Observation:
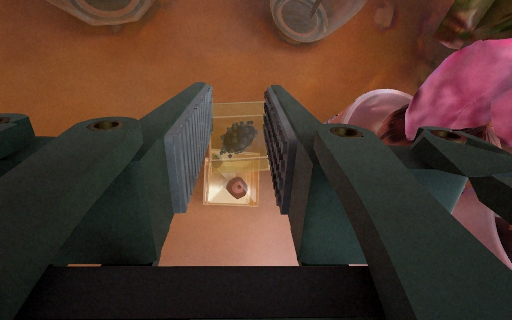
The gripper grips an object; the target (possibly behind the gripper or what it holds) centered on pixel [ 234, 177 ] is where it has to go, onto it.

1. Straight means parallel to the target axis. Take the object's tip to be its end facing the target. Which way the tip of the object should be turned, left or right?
It should be turned to the left.
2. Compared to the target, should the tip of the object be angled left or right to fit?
Left.
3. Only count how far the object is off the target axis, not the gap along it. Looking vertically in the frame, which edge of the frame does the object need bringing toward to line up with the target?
The bottom edge
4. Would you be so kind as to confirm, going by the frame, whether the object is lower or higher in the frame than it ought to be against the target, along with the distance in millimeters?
Higher, 16 mm
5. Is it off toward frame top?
Yes
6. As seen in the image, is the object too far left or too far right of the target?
Too far left
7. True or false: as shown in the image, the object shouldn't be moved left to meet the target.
True
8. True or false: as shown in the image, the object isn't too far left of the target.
False
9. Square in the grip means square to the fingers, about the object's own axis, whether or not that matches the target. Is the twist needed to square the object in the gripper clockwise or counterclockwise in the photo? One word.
clockwise
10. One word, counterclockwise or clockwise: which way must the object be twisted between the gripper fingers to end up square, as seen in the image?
clockwise
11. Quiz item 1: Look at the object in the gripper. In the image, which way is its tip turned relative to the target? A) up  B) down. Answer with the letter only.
B
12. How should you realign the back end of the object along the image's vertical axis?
Tilt it down
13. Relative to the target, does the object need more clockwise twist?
Yes.
